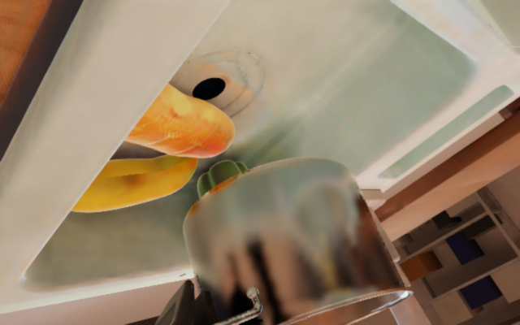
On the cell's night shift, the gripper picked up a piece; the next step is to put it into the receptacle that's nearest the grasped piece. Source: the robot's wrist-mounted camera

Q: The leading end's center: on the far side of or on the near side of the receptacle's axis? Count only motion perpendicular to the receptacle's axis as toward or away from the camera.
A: Far side
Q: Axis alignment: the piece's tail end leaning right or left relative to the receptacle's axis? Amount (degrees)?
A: 6° left
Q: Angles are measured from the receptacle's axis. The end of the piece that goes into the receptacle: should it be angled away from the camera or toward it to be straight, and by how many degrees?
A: Toward the camera, 3°
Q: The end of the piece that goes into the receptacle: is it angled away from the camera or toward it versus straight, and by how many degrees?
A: Away from the camera, 3°
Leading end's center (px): (267, 200)
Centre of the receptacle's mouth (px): (258, 181)
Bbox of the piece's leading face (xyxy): [185, 153, 344, 236]
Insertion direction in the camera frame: [-0.40, -0.82, 0.41]
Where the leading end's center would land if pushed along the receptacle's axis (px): (263, 192)
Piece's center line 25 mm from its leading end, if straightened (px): (288, 243)
